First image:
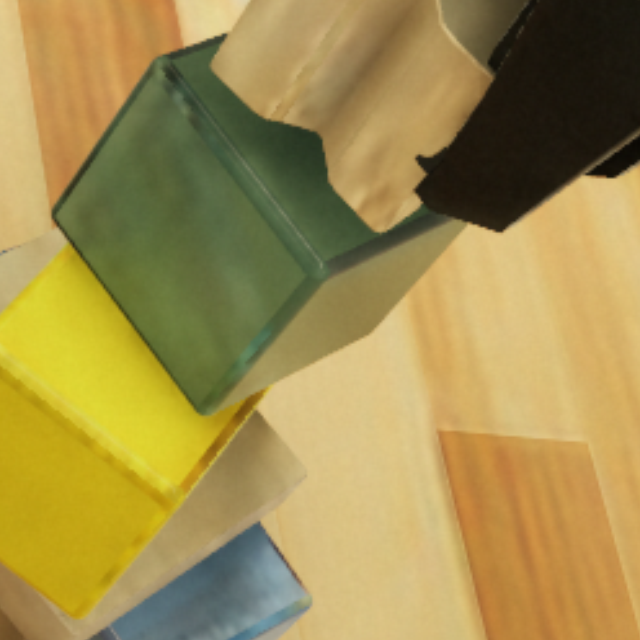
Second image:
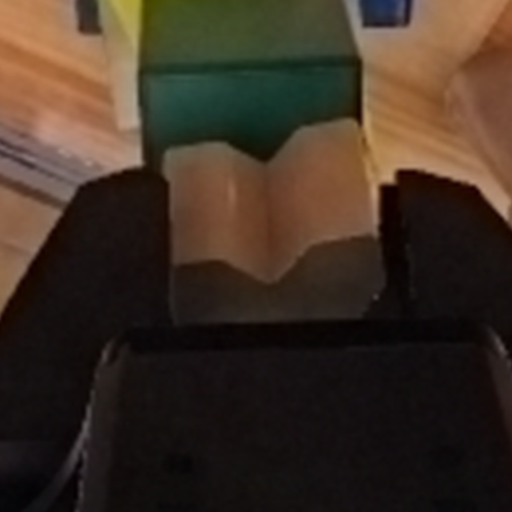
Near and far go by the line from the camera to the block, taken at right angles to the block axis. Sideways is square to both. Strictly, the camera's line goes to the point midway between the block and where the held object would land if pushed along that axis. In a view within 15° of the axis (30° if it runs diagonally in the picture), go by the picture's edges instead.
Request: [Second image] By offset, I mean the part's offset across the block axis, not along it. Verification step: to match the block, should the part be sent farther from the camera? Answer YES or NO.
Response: NO
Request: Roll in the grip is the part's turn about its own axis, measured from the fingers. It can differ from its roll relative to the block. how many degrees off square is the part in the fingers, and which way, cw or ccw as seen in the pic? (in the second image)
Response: 9° ccw
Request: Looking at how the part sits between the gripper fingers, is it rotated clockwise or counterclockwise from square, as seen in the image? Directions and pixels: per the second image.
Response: Counterclockwise
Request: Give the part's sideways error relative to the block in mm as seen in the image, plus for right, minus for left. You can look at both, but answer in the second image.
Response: +2.2 mm
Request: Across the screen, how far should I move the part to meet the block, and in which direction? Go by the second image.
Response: 2.2 mm to the left
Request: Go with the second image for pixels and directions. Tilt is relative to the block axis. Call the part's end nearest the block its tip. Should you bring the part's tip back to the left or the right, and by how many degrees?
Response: The left, 2°
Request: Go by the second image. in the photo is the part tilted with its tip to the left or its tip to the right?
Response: right
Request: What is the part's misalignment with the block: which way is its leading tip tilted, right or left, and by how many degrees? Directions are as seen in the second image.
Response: Right, 2 degrees
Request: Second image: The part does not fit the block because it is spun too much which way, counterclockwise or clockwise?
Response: counterclockwise
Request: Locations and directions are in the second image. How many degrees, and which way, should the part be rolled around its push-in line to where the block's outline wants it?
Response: 8° clockwise.
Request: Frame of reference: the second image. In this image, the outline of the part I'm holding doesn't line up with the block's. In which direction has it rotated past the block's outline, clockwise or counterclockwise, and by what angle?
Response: Counterclockwise, 8°.
